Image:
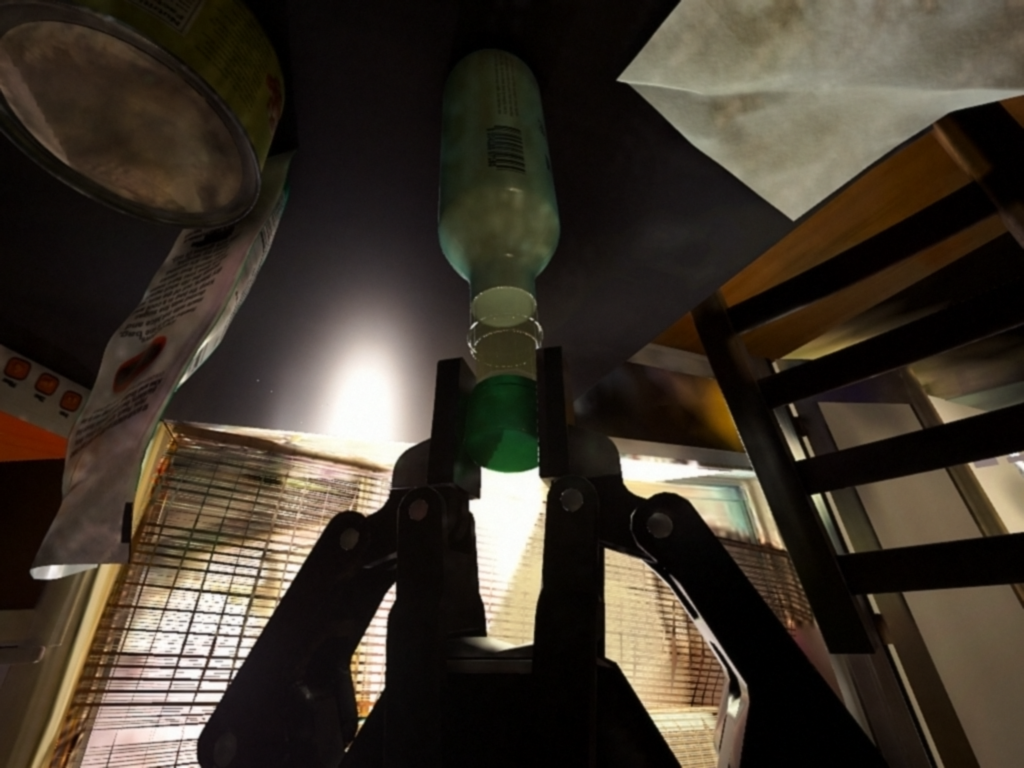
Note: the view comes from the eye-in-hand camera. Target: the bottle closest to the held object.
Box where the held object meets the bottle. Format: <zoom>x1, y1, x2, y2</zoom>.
<zoom>450, 330, 610, 490</zoom>
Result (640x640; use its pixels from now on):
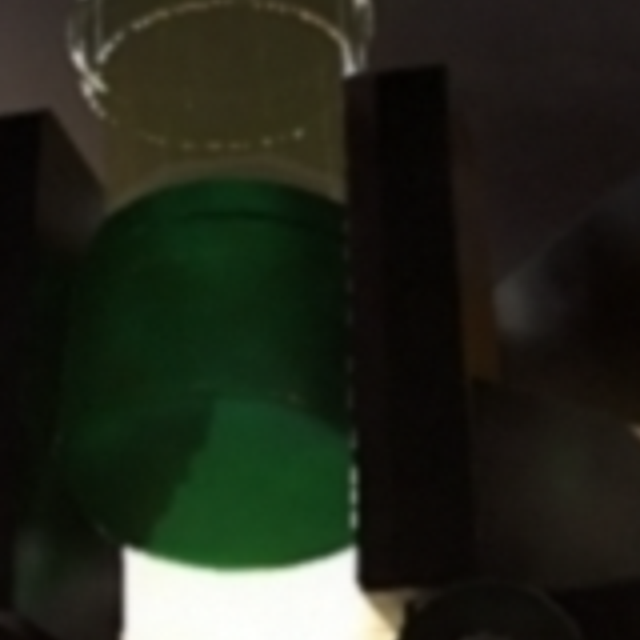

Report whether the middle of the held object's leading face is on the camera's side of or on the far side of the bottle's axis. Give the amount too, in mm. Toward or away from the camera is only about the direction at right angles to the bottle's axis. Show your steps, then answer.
Leading end at (242, 285), bottle at (232, 216)
Gap along the axis ≈ 8.0 mm
Pushed straight on, it lands at (236, 194)
Its miss has a component of 22.2 px towards the camera
Scale that way ≈ 5.92 px/mm
Offset = 22.2 / 5.92 = 3.8 mm
So: 3.8 mm to the camera's side

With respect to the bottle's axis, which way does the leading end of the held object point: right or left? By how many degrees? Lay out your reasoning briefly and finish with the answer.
Leading end at (242, 285)
10 mm back along its center line: (234, 392)
If it were straight, that would be at (249, 406)
The difference has a component of 14.0 px left
At about 13.55 px/mm, that's 14.0 / 13.55 = 1.0 mm
Its tail end leans asin(1.0 / 10) = 6° that way, so its leading end points right
So: 6° right

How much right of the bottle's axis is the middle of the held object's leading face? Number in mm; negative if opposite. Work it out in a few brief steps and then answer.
Leading end at (242, 285), bottle at (232, 216)
Gap along the axis ≈ 8.0 mm
Pushed straight on, it lands at (236, 194)
Its miss has a component of 6.0 px right
Scale that way ≈ 12.47 px/mm
Offset = 6.0 / 12.47 = 0.5 mm
So: 0.5

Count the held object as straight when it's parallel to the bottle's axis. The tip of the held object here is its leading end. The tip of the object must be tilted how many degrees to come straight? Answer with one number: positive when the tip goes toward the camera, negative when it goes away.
+13°
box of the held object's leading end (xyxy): [80, 176, 404, 380]
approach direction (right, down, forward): [-0.05, -0.88, 0.47]
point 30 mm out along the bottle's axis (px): (252, 579)
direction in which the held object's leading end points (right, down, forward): [0.05, -0.75, 0.65]
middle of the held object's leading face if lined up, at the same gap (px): (237, 306)
